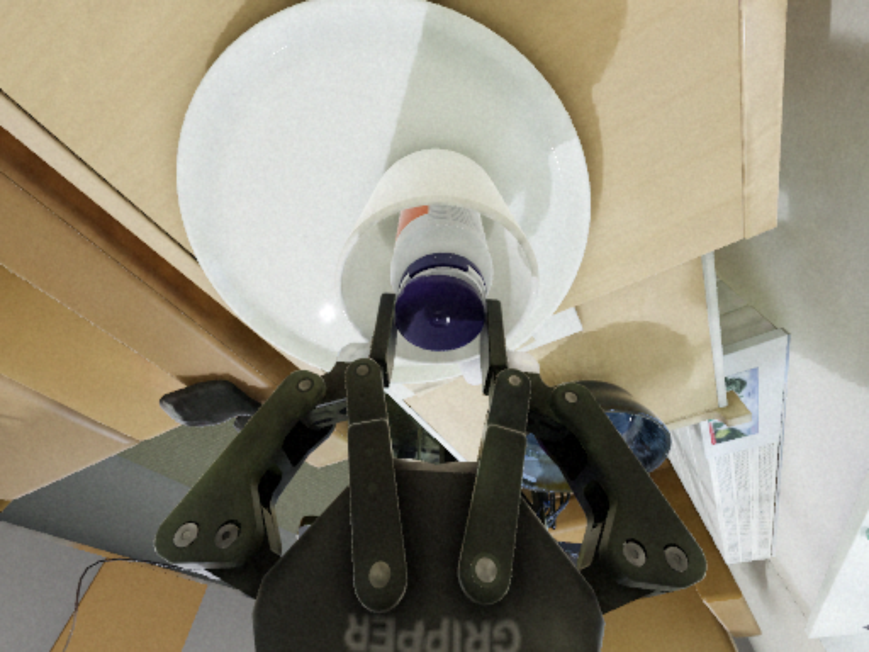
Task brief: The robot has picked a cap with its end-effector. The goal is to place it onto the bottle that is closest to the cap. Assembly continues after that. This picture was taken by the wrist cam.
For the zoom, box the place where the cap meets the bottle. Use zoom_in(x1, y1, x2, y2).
zoom_in(370, 240, 540, 410)
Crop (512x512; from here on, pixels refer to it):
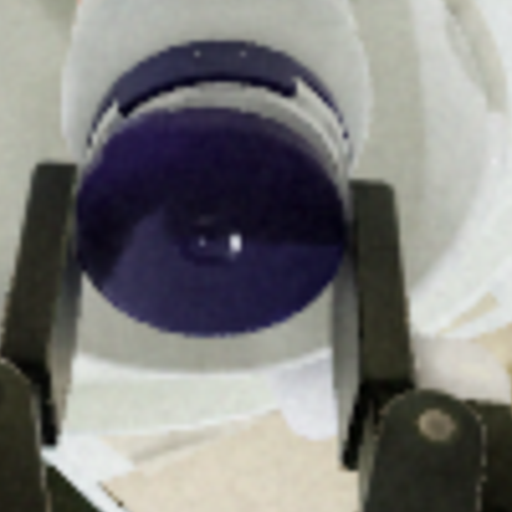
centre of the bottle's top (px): (218, 198)
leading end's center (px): (207, 218)
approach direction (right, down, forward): [0.00, -0.65, 0.76]
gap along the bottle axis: 2.3 mm
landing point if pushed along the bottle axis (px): (207, 208)
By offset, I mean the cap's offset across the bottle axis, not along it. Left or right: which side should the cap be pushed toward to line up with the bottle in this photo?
right
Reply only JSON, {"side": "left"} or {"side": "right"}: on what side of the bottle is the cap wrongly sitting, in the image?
{"side": "left"}
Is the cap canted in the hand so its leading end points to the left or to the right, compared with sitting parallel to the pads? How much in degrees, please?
Unclear from this view: somewhere between 9° left and 27° right. A closer look or another angle would help.
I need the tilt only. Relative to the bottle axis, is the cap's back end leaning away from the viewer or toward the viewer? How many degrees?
toward, 1°
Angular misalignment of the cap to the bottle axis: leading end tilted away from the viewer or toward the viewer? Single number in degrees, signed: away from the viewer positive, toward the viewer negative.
1
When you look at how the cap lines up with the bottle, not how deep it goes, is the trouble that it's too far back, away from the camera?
Yes
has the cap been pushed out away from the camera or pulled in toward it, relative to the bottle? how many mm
pushed out away from the camera, 1.7 mm
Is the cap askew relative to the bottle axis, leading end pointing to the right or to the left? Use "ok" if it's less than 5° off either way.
ok
